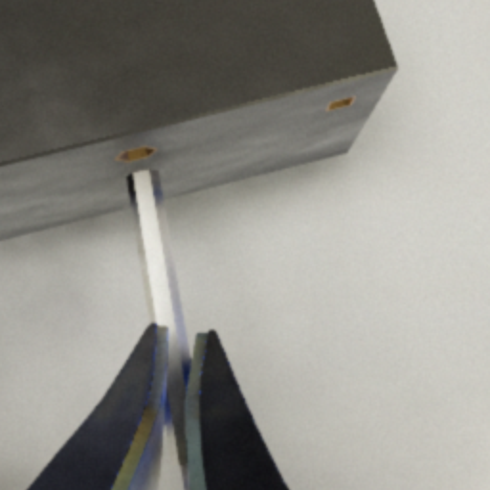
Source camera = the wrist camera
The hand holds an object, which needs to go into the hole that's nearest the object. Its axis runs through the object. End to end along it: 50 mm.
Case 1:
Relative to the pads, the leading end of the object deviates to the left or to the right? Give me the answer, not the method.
Left

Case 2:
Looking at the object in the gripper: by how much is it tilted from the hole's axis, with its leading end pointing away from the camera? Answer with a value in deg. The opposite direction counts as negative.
0

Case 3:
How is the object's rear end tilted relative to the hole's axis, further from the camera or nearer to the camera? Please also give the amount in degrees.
0°

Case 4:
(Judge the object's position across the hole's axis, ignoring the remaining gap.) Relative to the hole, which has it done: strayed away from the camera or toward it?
away

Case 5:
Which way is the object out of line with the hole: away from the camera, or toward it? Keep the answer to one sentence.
It is out of line away from the camera.

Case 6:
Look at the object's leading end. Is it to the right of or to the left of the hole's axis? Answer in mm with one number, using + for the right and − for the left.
0.3

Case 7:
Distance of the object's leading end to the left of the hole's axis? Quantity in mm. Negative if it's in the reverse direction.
-0.3

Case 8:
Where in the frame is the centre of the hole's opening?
[136, 154]

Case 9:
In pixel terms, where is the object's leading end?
[142, 173]

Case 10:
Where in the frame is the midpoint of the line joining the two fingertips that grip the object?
[174, 339]

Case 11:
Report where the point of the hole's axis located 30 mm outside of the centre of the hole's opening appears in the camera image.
[177, 337]

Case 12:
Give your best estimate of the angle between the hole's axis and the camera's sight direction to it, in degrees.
73

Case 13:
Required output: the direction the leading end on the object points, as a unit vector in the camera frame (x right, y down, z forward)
[-0.20, -0.93, 0.30]

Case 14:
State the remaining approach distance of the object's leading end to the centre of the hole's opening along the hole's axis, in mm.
2.6 mm

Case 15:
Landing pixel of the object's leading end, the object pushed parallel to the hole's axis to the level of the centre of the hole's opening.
[139, 159]
